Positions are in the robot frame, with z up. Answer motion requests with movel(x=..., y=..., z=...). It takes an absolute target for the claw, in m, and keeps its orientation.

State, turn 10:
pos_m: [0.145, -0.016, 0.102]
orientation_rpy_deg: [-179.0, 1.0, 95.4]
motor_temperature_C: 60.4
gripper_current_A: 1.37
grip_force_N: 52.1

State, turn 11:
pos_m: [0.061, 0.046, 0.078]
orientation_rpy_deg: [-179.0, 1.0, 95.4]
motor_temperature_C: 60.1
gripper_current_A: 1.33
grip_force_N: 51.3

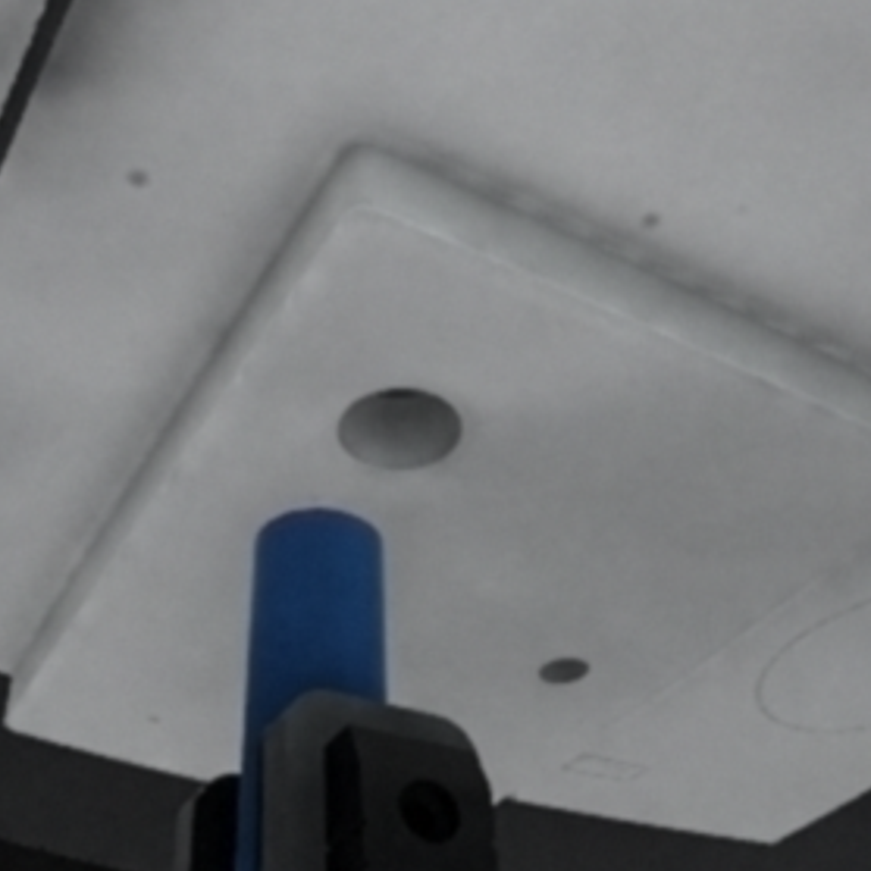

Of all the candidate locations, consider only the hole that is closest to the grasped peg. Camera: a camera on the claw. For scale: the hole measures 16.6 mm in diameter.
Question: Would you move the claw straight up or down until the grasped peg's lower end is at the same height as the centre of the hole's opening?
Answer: movel(x=0.061, y=0.046, z=0.057)
